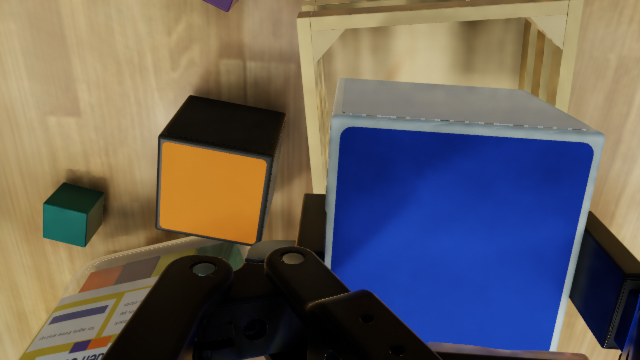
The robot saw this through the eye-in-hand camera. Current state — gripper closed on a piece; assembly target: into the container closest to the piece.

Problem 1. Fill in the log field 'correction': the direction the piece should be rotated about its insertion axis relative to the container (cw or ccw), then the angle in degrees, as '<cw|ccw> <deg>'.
ccw 7.2
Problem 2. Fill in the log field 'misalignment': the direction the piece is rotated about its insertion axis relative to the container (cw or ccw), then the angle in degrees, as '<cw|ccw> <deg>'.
cw 7.2
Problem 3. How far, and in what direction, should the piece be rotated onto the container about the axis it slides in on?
7.2 degrees counterclockwise
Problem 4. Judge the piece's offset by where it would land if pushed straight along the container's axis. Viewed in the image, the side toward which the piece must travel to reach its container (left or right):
Right
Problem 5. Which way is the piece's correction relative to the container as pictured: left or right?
Right
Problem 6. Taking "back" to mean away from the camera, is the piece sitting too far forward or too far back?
too far forward
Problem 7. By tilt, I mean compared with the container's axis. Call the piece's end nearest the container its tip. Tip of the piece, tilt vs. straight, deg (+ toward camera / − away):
-10.1°
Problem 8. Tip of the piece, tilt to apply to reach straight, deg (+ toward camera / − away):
10.1°
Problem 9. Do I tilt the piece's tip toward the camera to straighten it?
Yes.
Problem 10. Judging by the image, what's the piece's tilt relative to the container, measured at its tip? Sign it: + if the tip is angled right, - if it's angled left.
-3.2°
